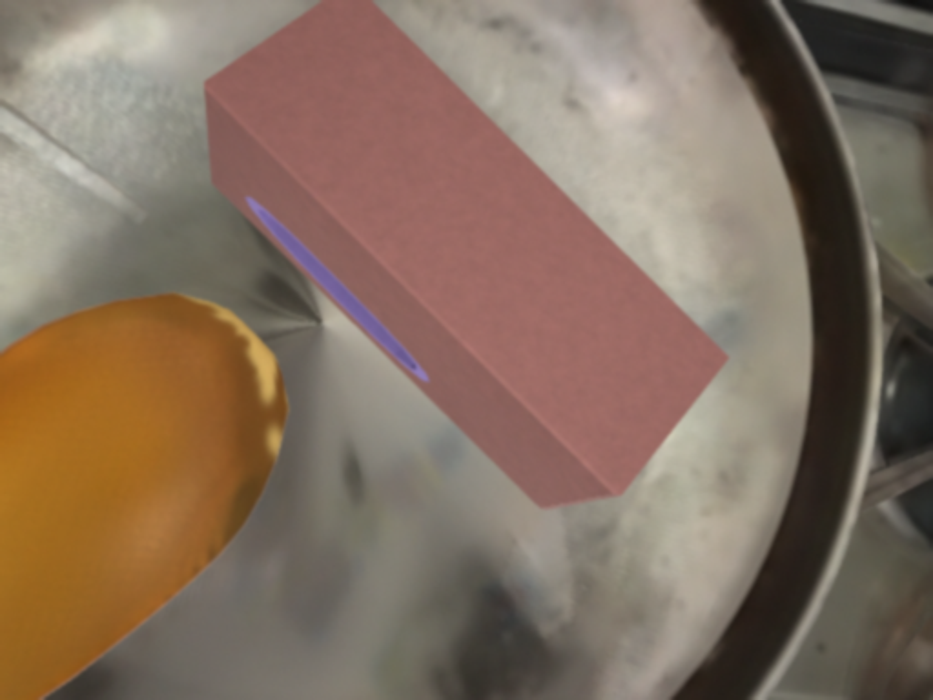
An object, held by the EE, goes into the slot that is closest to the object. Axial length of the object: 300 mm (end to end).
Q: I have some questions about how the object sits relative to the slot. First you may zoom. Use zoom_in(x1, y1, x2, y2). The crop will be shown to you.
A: zoom_in(0, 10, 550, 560)
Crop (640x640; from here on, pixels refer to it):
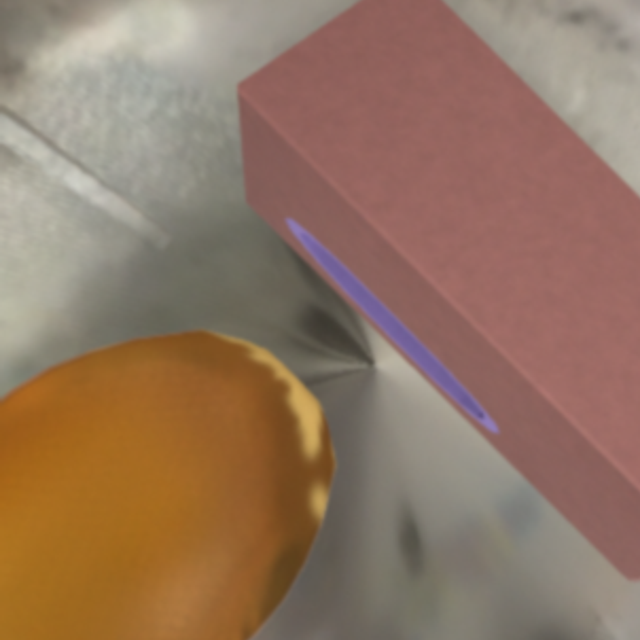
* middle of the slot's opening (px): [392, 327]
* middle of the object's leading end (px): [293, 376]
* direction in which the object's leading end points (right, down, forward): [0.66, -0.66, 0.37]
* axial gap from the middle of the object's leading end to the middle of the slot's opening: 1.92 cm
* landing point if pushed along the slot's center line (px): [387, 294]
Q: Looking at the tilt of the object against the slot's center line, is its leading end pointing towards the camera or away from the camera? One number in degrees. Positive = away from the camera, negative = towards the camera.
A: -0.5
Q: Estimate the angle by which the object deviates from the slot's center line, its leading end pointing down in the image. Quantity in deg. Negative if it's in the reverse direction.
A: 0.3
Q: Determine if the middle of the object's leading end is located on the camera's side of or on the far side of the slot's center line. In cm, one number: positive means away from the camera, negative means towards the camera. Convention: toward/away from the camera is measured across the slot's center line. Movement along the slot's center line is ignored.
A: -0.87
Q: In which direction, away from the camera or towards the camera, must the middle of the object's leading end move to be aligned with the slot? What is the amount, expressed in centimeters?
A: away, 0.87 cm
